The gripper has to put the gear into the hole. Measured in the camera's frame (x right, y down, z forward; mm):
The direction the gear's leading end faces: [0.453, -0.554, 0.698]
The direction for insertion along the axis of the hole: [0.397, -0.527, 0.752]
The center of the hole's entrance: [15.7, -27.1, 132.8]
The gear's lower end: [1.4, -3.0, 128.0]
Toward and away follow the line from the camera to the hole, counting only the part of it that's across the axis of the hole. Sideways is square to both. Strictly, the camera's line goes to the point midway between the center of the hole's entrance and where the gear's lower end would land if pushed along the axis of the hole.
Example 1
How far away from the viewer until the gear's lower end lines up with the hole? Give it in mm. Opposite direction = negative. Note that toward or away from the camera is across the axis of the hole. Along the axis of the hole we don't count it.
-17.7
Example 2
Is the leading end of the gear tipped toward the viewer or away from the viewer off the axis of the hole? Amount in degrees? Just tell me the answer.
toward, 4 deg
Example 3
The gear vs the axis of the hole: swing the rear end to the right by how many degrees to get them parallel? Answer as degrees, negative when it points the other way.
+2
